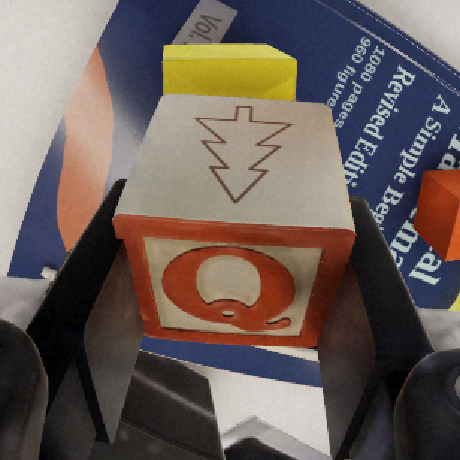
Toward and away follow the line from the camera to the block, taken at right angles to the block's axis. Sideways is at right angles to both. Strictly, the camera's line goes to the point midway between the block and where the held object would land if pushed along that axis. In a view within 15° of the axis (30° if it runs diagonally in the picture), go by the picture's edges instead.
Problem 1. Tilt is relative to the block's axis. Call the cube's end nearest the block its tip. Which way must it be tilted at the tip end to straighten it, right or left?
left

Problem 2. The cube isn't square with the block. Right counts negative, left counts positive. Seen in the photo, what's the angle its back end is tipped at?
18°

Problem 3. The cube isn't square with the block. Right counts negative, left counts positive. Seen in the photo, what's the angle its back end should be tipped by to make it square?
-18°

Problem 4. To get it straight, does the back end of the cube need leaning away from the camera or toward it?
Toward the camera

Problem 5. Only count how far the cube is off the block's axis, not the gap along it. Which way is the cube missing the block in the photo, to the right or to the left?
It's missing it to the left.

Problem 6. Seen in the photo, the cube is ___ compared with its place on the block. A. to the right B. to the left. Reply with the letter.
B

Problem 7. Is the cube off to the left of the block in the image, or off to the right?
It's off to the left.

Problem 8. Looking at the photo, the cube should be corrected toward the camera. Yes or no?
Yes

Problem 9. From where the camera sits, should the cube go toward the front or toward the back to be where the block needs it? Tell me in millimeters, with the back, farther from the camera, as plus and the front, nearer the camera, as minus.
-2 mm
